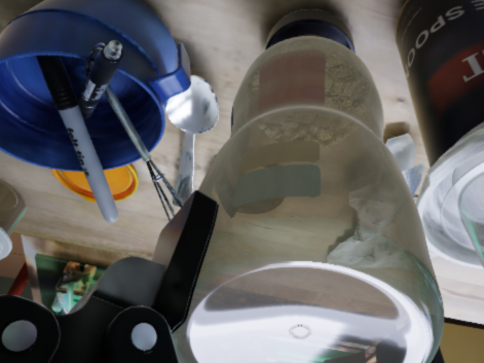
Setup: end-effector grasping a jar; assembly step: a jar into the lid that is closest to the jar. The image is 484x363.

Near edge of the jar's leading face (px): [309, 34]
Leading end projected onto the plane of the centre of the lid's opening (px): [309, 64]
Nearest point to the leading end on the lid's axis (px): [309, 71]
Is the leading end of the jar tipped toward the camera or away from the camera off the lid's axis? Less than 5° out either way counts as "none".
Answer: Away
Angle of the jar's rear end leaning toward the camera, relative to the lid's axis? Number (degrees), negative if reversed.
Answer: 11
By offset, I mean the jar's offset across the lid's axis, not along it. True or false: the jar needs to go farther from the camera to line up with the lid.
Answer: False
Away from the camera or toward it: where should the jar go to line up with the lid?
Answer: Toward it
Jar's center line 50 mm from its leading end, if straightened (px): [308, 121]
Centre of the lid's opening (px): [309, 61]
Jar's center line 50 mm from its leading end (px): [308, 108]
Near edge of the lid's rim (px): [310, 22]
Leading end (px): [309, 74]
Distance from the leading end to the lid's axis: 2.7 mm
